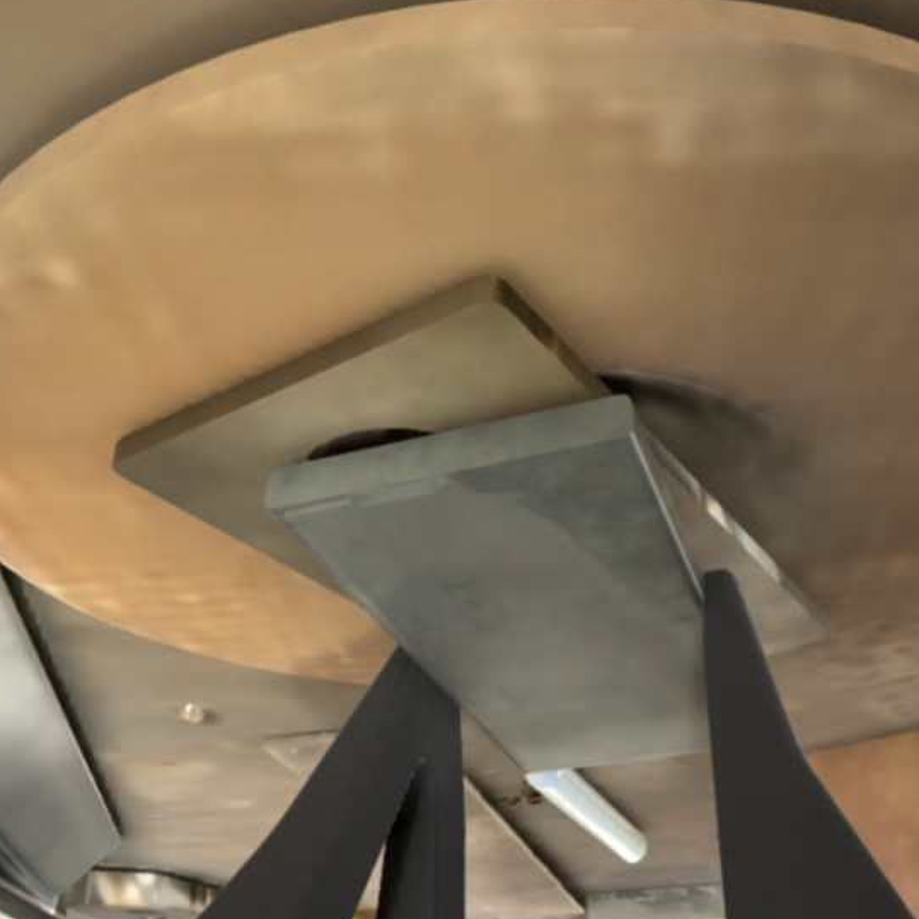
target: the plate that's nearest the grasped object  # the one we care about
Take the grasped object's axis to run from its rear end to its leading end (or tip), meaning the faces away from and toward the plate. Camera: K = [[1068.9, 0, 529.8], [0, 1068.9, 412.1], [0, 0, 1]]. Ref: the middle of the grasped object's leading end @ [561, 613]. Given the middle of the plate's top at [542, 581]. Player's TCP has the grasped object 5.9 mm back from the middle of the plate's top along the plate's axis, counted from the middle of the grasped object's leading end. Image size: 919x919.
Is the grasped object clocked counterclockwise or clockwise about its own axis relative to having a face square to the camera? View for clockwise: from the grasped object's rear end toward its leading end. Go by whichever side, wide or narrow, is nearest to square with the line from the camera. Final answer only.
counterclockwise

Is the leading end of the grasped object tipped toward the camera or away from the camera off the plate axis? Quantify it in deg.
6° away

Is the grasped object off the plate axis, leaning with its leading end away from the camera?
yes

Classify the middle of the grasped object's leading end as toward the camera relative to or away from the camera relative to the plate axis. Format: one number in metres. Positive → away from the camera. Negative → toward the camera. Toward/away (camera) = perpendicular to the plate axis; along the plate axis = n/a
-0.0034

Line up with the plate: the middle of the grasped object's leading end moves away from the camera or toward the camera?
away

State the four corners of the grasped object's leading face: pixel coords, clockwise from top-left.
[269, 469], [631, 392], [760, 710], [520, 743]

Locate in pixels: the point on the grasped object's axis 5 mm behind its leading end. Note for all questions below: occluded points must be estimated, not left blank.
[562, 649]

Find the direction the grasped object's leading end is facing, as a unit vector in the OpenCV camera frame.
[-0.01, -0.79, 0.62]

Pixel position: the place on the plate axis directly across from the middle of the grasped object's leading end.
[545, 624]

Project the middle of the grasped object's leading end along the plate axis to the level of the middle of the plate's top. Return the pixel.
[558, 569]

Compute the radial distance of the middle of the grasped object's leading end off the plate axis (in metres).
0.0041
